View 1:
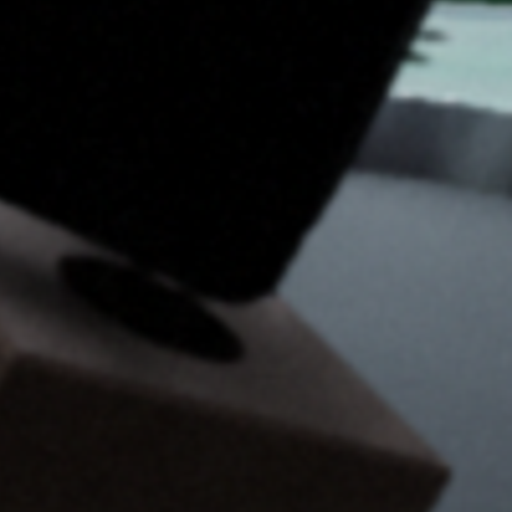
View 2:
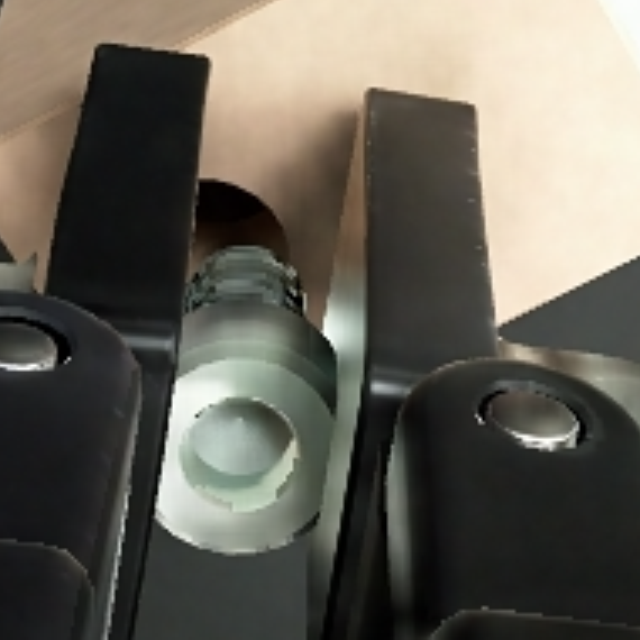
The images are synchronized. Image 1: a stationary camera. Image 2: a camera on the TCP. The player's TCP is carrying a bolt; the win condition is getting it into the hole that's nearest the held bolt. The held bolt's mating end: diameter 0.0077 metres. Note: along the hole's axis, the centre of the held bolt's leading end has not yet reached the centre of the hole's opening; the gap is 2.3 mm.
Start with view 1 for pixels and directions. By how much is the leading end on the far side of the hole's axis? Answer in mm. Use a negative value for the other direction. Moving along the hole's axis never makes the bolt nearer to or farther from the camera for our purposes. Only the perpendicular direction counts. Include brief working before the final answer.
View 1: leading end at (208, 273), hole at (150, 307)
View 2: leading end at (244, 303), hole at (203, 255)
Let g be the gap along the axis, d the offset away from view 1's camera, and s the offset to the right in view 1
s ≈ 1.9 mm
In view 1 it looks 3.0 mm out along the axis: 0.96 g + 0.28 d = 3.0
In view 2 it looks 3.0 mm across the axis (right is positive): 1.0 d + 0.02 s = 3.0
Solving: g = 2.3 mm, d = 3.0 mm
Answer: 3.0
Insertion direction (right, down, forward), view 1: [-0.39, 0.84, 0.38]
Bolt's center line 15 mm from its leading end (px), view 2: (242, 388)
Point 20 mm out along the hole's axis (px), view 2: (181, 423)
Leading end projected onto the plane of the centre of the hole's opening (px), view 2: (246, 285)
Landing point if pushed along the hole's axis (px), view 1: (188, 310)
